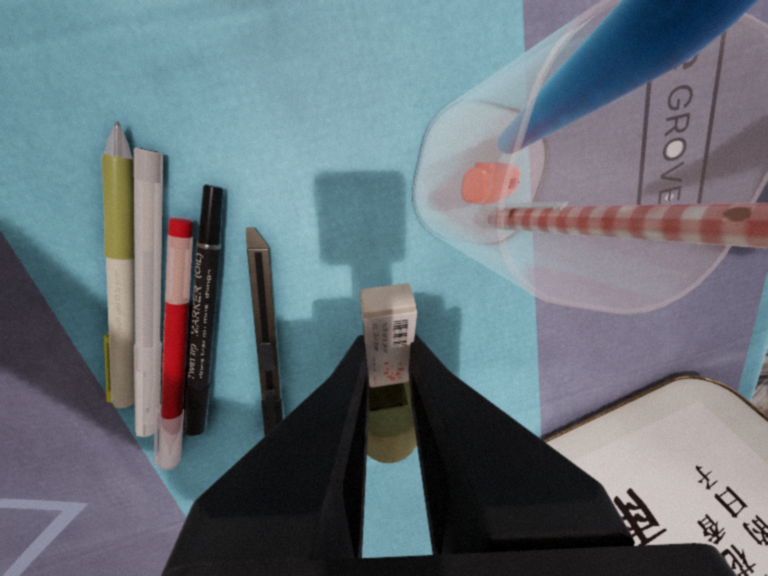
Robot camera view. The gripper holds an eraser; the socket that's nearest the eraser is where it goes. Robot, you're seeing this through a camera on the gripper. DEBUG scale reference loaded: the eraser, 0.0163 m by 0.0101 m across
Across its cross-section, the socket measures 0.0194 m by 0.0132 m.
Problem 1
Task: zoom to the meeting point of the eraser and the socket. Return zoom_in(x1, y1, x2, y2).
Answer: zoom_in(300, 250, 480, 430)
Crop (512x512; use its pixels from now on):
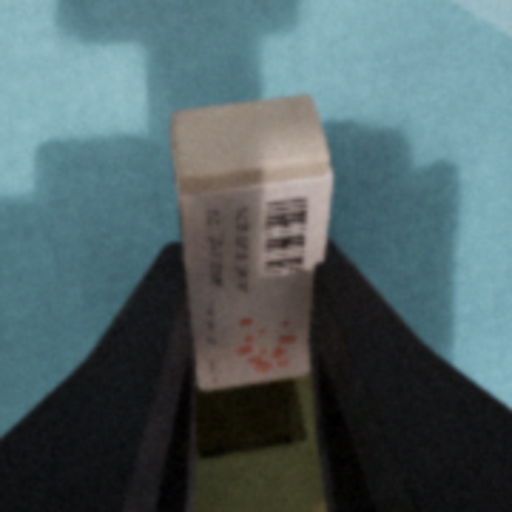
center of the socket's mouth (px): (244, 412)
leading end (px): (250, 355)
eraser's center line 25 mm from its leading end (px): (249, 265)
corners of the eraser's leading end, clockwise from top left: (193, 334), (296, 319), (309, 377), (201, 394)
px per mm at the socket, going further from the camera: 5.7
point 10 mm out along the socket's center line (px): (242, 387)
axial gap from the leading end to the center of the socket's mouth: 27 mm
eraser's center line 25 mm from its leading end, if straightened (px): (245, 264)
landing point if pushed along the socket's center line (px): (254, 427)
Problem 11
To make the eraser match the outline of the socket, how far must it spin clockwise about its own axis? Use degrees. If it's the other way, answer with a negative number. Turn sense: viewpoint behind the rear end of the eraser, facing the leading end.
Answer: 0
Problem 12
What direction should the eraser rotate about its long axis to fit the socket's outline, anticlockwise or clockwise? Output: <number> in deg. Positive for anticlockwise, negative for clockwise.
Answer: 0
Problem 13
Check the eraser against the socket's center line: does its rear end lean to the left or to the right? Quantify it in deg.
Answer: 1° right
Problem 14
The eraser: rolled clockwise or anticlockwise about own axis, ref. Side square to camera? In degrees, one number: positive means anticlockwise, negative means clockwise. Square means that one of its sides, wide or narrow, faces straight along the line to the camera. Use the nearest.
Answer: 9
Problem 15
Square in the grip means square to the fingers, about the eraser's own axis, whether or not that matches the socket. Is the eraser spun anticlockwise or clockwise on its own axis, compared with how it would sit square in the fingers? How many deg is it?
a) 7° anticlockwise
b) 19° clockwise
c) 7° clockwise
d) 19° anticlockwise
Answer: a
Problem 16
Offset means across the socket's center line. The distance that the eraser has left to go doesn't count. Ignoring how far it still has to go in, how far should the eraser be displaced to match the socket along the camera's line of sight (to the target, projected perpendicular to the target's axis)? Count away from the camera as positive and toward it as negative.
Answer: +3 mm
